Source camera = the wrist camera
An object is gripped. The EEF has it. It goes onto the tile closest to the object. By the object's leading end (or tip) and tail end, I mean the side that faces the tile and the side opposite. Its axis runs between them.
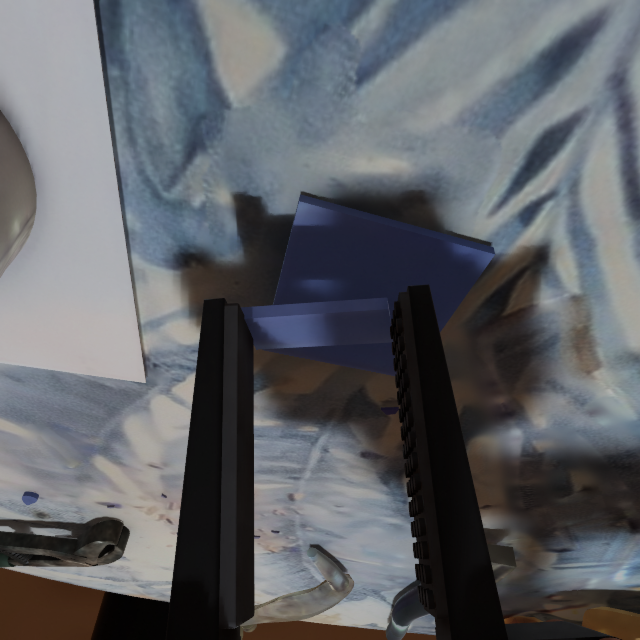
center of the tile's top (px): x=365, y=305
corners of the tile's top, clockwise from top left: x=298, y=201, x=498, y=248, x=414, y=380, x=260, y=350
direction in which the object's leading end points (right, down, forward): [-0.05, -0.91, 0.42]
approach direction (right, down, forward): [0.06, -0.74, 0.67]
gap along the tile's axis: 25.1 mm
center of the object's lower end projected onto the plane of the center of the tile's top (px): x=326, y=252
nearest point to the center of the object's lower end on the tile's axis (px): x=365, y=372
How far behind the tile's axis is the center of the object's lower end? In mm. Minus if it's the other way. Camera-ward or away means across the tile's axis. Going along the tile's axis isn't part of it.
-20.4
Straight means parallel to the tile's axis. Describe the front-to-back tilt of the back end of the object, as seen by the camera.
Leaning away from the camera
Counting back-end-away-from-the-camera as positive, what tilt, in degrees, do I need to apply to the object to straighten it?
-17 degrees
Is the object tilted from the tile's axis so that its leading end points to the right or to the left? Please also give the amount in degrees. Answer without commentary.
left, 6°
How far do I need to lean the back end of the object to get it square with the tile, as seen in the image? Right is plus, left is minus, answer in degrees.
-6°
